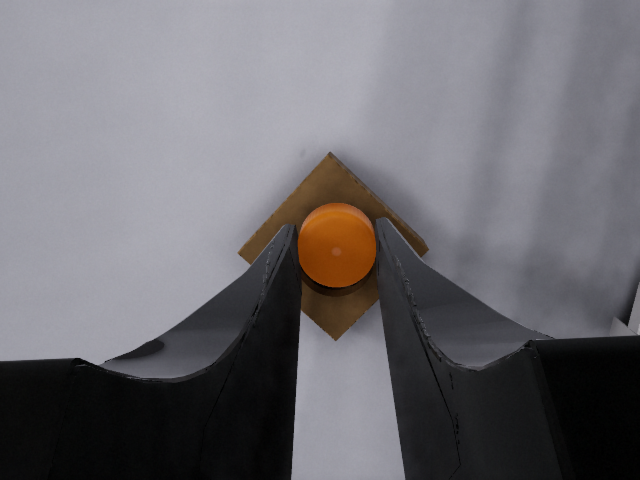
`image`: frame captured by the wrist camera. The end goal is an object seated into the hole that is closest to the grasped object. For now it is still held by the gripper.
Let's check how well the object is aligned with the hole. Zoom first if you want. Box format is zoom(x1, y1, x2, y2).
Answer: zoom(250, 130, 450, 330)
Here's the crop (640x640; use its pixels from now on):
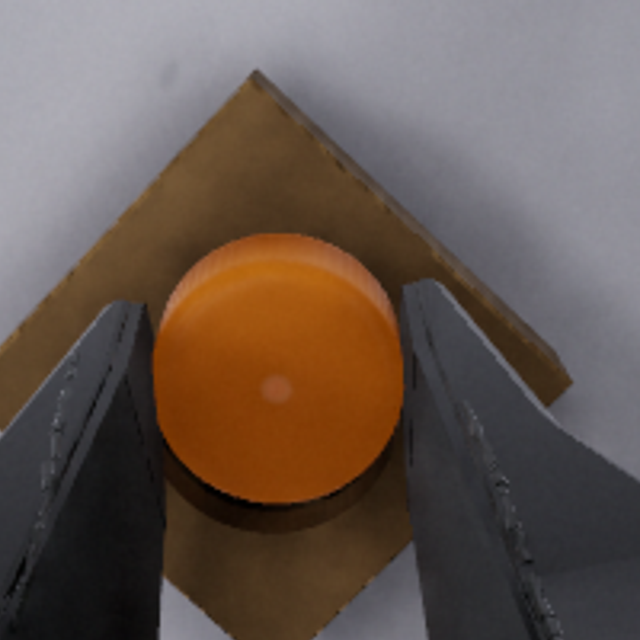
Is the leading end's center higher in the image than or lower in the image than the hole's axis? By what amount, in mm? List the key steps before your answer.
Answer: Leading end at (278, 351), hole at (271, 411)
Gap along the axis ≈ 4.7 mm
Pushed straight in, it lands at (280, 339)
Its miss has a component of 72.0 px up in the image
Scale that way ≈ 10.86 px/mm
Offset = 72.0 / 10.86 = 6.6 mm
=> Higher, 6.6 mm
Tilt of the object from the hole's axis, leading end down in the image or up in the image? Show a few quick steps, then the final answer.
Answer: Leading end at (278, 351)
10 mm back along its center line: (276, 385)
If it were straight, that would be at (276, 377)
The difference has a component of 8.1 px down in the image
At about 11.96 px/mm, that's 8.1 / 11.96 = 0.7 mm
Its back end leans asin(0.7 / 10) = 4° that way, so its leading end points up in the image
=> Up
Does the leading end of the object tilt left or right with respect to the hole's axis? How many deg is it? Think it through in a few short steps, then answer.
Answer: Leading end at (278, 351)
10 mm back along its center line: (276, 385)
If it were straight, that would be at (276, 377)
The difference has a component of 0.3 px right
At about 12.29 px/mm, that's 0.3 / 12.29 = 0.0 mm
Its back end leans asin(0.0 / 10) = 0° that way
=> 0°
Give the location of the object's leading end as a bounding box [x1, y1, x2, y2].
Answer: [158, 232, 400, 465]
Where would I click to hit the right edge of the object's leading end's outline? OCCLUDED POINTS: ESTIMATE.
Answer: (400, 352)
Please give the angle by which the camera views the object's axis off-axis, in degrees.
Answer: 16°
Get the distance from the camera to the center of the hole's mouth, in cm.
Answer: 16.4 cm
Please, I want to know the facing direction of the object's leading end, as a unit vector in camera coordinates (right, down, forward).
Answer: [0.05, -0.28, 0.96]
